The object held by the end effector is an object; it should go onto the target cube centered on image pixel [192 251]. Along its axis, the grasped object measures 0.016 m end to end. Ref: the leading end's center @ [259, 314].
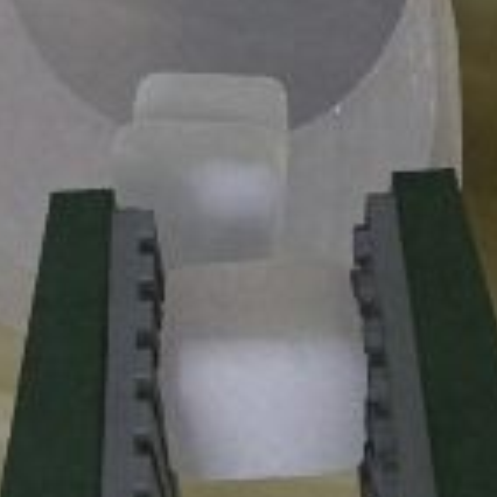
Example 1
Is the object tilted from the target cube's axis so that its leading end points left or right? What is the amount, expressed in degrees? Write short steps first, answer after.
Leading end at [259, 314]
10 mm back along its center line: [262, 378]
If it were straight, that would be at [259, 380]
The difference has a component of 2.7 px right
At about 12.58 px/mm, that's 2.7 / 12.58 = 0.2 mm
Its rear end leans asin(0.2 / 10) = 1° that way, so its leading end points left
Answer: Left, 1 degree
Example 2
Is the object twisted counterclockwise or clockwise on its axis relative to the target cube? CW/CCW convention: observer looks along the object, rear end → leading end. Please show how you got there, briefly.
Across its leading end, its midline runs from [170, 321] to [349, 308]
Matched to the target cube, that would run from [169, 311] to [349, 317]
So it's rolled about 7° counterclockwise
Answer: Counterclockwise
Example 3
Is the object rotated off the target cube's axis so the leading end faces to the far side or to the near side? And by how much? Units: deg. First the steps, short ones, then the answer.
If it were straight, the object would be seen about 31° from end-on
It's seen about 30° from end-on
Its rear end leans 31 - 30 = 1° to the near side, so its leading end points to the far side
Answer: Far side, 1 degree
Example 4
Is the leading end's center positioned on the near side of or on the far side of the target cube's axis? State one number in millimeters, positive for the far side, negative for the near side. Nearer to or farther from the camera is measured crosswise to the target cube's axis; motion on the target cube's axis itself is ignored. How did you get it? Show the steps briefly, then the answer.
Leading end at [259, 314], target cube at [192, 251]
Gap along the axis ≈ 8.3 mm
Pushed straight on, it lands at [259, 268]
Its miss has a component of 13.6 px to the far side
Scale that way ≈ 9.54 px/mm
Offset = 13.6 / 9.54 = 1.4 mm
Answer: 1.4
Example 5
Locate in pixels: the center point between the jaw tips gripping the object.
[259, 307]
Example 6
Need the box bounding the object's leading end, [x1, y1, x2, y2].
[161, 244, 351, 379]
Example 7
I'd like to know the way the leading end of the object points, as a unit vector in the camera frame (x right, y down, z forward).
[-0.01, -0.56, 0.83]
